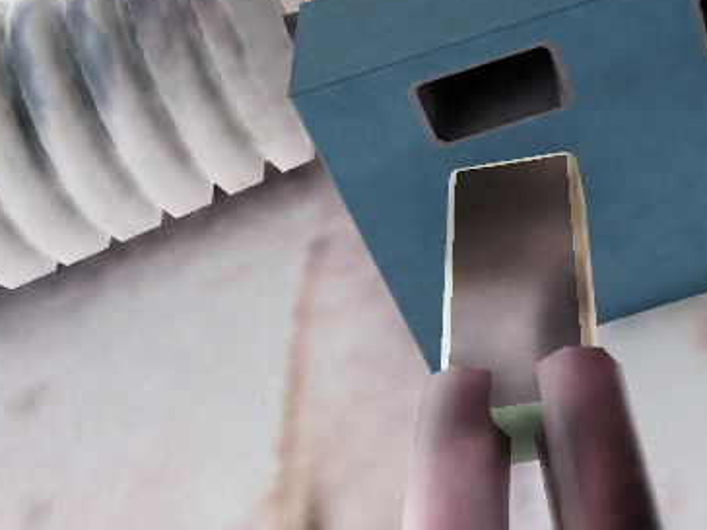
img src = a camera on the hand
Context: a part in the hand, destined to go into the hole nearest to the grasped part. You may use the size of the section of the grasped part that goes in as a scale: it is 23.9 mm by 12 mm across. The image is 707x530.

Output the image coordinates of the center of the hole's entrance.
x=492, y=95

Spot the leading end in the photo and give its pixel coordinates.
x=512, y=181

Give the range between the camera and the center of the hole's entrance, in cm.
23.9 cm

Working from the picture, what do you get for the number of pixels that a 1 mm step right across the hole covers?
5.2

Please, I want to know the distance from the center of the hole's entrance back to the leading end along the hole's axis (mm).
28 mm

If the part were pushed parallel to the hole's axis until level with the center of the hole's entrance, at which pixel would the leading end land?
x=499, y=89

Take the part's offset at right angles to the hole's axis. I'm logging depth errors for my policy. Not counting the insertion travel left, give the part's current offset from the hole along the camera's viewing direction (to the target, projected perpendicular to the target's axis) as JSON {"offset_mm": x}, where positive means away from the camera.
{"offset_mm": -1}

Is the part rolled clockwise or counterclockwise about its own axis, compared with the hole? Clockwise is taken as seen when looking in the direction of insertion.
clockwise

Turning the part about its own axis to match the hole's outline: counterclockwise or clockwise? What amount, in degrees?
counterclockwise, 7°

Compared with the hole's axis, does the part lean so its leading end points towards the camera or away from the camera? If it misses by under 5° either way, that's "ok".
ok

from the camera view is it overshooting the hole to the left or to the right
to the right

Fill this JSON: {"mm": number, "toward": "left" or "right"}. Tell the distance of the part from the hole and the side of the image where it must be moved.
{"mm": 2, "toward": "left"}
